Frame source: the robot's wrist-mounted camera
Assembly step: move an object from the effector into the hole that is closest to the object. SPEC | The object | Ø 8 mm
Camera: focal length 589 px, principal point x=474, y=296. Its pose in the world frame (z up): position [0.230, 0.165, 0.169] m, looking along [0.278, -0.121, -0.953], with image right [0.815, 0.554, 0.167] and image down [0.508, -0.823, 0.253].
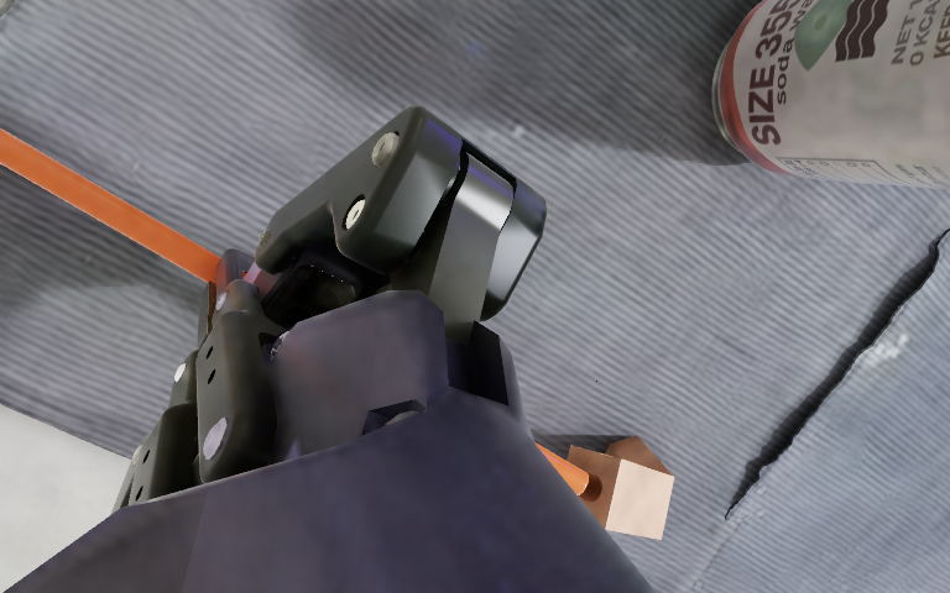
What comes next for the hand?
Tilt the object's tail end 14° down in the image and 27° toward the camera, pivoting on its leading end. Move the object 1.9 mm away from the camera. Then slide it straight in.
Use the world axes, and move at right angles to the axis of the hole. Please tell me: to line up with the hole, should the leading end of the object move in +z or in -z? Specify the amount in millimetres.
1.3 mm -z
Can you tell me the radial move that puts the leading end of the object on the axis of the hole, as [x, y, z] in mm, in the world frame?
[-0.6, -1.3, -1.3]
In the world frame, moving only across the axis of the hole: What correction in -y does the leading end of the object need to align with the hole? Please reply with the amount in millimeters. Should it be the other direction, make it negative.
1.3
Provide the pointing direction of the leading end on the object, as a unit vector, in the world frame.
[1.00, 0.01, 0.09]
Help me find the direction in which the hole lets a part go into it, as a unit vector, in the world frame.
[0.91, 0.00, -0.42]
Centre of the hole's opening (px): x=589, y=487
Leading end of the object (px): x=581, y=483
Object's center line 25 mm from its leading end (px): x=518, y=447
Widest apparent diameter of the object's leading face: 25 px
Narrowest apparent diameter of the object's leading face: 12 px
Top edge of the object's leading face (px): x=586, y=472
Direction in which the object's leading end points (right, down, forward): [0.83, 0.52, 0.19]
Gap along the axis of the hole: 8.2 mm
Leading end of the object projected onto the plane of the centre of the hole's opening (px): x=594, y=487
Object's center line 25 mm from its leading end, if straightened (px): x=535, y=471
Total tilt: 30°
